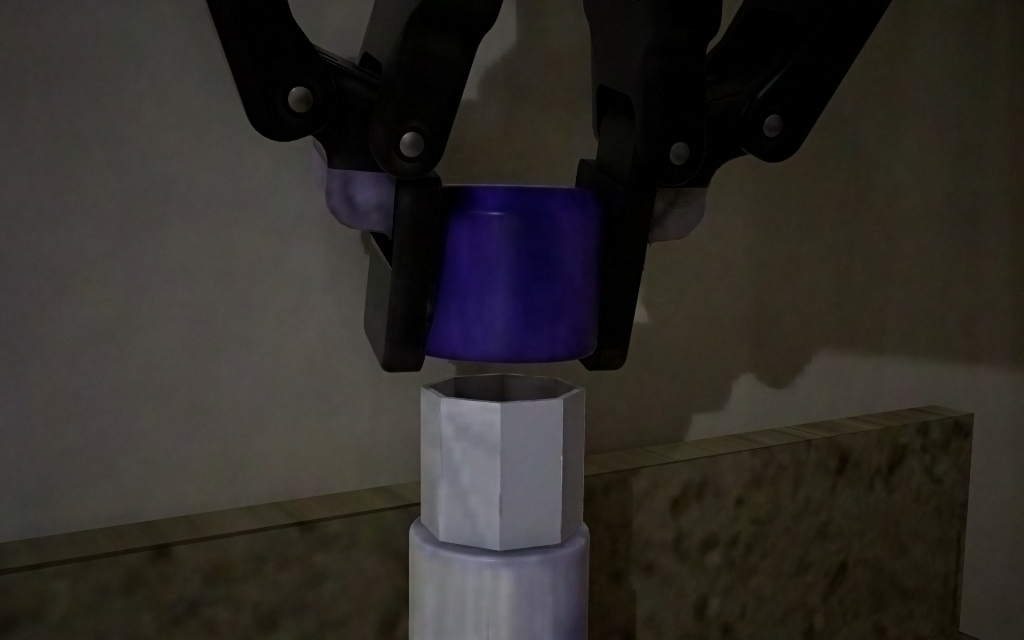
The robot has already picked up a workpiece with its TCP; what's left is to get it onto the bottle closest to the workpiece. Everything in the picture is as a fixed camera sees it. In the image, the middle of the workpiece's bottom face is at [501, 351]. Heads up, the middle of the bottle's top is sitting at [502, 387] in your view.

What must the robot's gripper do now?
It's lined up and straight, so guide it straight on.
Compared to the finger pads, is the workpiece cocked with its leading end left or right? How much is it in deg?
right, 0.5°
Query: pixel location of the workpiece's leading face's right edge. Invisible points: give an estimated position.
[596, 353]
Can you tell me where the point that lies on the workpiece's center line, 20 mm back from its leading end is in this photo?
[503, 246]
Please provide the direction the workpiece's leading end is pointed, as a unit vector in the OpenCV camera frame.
[-0.02, 0.99, 0.11]
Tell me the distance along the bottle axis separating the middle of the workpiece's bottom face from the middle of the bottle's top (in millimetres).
7.0 mm
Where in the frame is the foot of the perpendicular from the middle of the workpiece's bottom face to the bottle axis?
[502, 351]
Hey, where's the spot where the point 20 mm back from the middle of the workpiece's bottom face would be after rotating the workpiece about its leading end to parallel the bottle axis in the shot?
[502, 246]
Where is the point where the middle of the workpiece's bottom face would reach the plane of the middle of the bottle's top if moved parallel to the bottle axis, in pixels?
[501, 387]
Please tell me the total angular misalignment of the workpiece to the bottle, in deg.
1.2°
